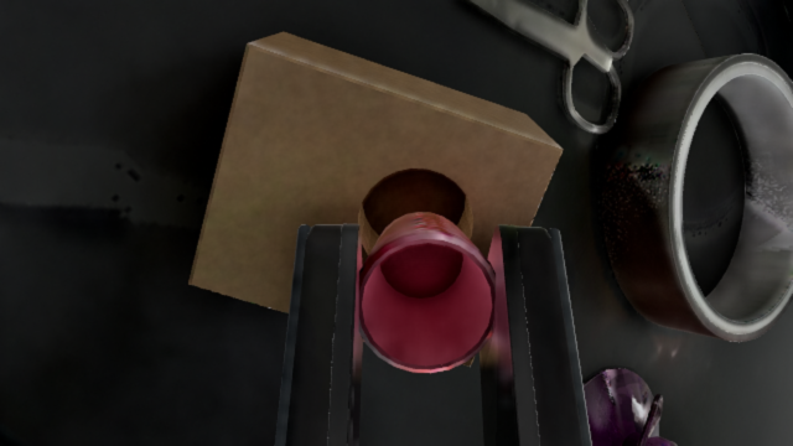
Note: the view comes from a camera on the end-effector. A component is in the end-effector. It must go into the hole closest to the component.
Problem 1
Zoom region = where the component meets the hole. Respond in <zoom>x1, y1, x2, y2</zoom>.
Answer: <zoom>280, 50, 590, 360</zoom>
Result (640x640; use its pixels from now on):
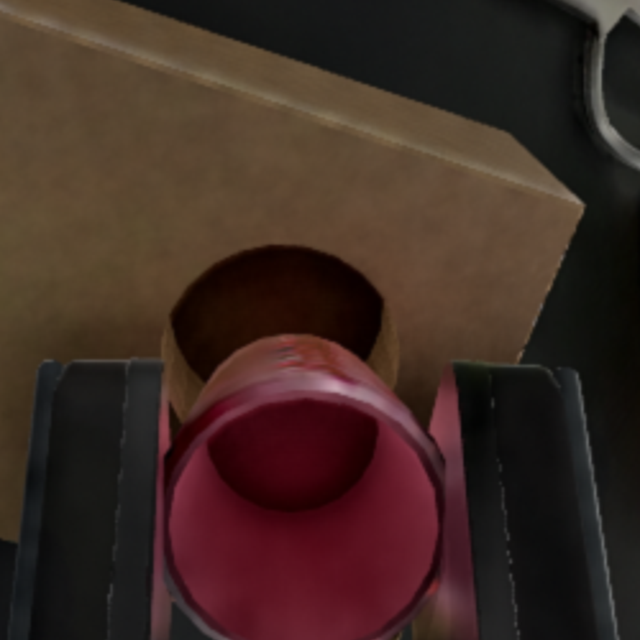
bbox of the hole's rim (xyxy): [160, 244, 399, 469]
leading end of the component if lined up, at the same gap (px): [281, 386]
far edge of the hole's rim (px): [288, 469]
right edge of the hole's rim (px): [400, 351]
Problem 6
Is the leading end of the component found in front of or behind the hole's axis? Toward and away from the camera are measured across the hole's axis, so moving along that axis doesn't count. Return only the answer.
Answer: behind
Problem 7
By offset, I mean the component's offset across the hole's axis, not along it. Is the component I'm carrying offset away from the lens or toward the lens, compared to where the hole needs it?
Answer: It's offset away from the lens.
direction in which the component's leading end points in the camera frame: [0.00, -0.24, 0.97]
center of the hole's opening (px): [279, 360]
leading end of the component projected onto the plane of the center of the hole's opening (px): [288, 395]
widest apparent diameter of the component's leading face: 192 px
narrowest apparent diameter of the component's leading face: 183 px
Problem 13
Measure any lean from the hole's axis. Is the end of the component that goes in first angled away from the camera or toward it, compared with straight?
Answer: away
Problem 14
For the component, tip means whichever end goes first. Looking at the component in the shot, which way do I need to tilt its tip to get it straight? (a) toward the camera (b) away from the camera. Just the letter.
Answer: a
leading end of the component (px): [291, 423]
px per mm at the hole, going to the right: 13.7
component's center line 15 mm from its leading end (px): [300, 495]
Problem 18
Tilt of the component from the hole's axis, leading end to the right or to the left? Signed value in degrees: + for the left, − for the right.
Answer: 1
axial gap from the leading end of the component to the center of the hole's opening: 5.3 mm
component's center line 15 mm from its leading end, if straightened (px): [298, 519]
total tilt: 6°
